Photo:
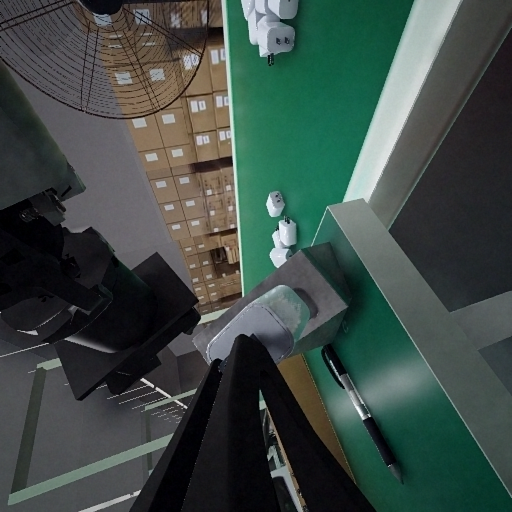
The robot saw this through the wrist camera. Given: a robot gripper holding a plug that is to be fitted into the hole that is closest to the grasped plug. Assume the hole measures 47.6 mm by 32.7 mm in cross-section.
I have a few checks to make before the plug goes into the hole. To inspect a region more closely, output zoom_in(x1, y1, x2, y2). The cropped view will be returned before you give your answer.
zoom_in(240, 180, 430, 370)
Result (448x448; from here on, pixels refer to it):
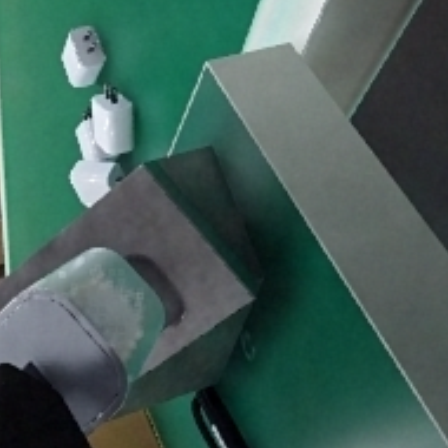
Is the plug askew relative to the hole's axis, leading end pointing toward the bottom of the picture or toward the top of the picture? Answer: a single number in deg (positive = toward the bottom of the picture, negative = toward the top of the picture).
0
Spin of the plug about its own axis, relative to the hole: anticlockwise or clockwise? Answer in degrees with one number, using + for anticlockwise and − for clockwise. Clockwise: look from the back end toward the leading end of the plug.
+5
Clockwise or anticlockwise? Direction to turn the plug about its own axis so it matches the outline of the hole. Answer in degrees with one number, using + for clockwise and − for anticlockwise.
+5
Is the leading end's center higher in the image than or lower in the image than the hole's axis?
Higher
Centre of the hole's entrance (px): (120, 312)
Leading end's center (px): (81, 327)
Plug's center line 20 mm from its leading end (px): (56, 354)
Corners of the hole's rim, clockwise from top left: (50, 312), (140, 243), (196, 312), (101, 379)
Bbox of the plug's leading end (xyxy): [7, 247, 164, 403]
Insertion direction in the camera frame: [0.34, -0.07, 0.94]
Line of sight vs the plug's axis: 24 degrees
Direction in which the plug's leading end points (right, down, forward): [0.36, -0.07, 0.93]
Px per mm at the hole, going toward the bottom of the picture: 2.5
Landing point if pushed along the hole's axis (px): (139, 261)
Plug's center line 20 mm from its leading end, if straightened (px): (57, 355)
